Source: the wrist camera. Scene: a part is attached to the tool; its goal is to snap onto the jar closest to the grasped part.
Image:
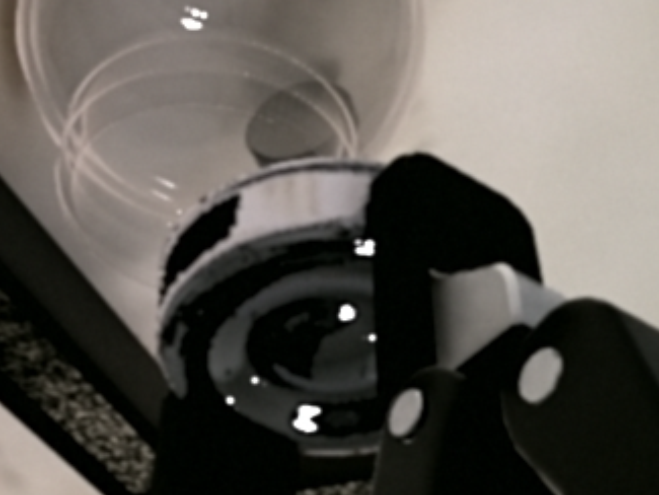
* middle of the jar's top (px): [205, 208]
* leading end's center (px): [332, 286]
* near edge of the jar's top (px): [205, 95]
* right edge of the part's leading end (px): [502, 294]
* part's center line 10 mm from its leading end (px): [332, 336]
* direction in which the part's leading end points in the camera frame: [-0.01, -0.70, 0.72]
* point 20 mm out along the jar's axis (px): [194, 306]
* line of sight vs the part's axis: 48°
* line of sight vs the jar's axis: 47°
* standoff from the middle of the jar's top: 15 mm
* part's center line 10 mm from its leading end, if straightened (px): [331, 339]
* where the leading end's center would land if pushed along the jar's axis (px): [332, 215]
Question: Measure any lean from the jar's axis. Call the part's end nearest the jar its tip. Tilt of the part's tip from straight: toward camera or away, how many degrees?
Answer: Away, 3°
